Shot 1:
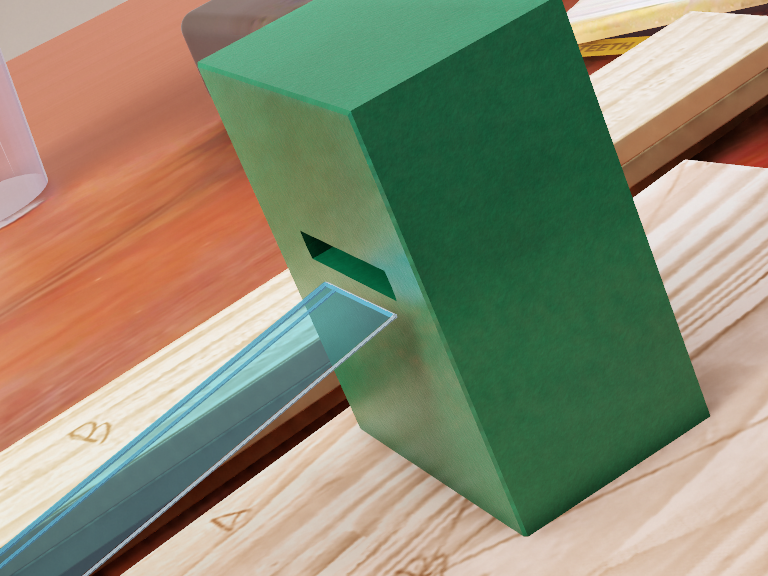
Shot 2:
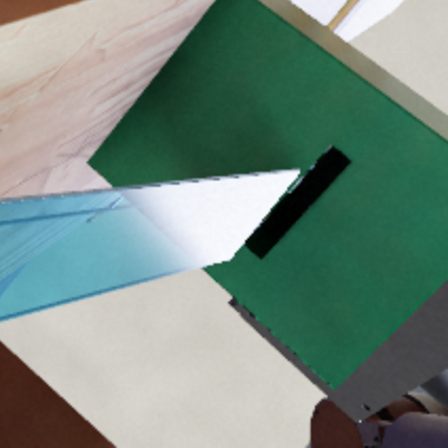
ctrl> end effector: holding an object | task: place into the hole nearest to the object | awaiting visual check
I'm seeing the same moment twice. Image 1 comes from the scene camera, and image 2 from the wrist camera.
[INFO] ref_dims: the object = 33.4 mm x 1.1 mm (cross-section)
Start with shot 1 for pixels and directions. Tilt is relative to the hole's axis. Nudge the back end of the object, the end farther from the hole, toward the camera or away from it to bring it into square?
Toward the camera
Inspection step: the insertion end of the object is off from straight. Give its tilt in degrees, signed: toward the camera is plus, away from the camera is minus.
4°
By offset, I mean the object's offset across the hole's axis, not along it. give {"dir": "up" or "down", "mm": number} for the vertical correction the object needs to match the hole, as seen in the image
{"dir": "up", "mm": 6.9}
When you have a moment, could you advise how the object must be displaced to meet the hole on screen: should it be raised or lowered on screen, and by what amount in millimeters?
Raised, 6.9 mm
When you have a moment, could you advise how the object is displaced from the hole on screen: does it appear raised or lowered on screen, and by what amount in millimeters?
Lowered, 6.9 mm
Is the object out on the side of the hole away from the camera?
No
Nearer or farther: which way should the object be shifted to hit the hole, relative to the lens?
Farther
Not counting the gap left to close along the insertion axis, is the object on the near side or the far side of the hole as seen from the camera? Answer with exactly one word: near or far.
near
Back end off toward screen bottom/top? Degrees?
Toward screen bottom, 9°
